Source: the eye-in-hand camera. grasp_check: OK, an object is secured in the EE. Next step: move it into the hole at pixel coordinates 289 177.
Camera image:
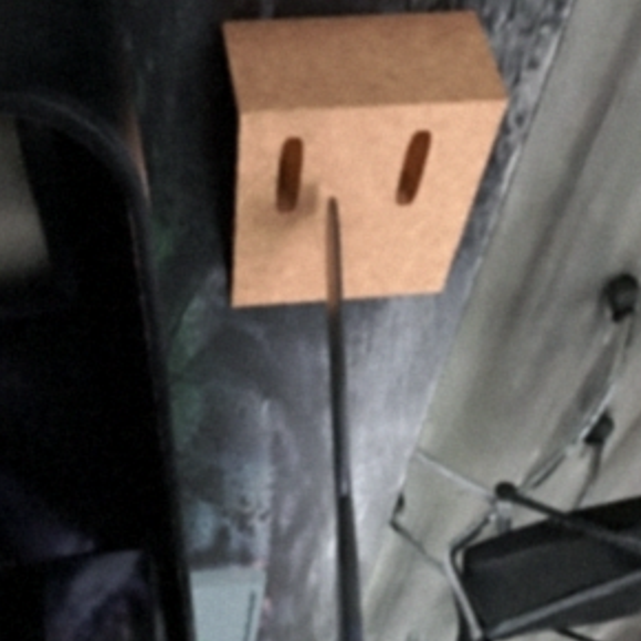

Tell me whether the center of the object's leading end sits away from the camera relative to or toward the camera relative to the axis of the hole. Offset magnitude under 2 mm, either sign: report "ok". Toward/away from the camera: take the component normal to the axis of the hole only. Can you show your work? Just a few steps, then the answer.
Leading end at [330, 205], hole at [289, 177]
Gap along the axis ≈ 6.1 mm
Pushed straight in, it lands at [327, 191]
Its miss has a component of 27.4 px away from the camera
Scale that way ≈ 3.17 px/mm
Offset = 27.4 / 3.17 = 8.6 mm
=> Away
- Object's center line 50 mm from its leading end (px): [336, 339]
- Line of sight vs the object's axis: 38°
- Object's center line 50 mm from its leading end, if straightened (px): [362, 337]
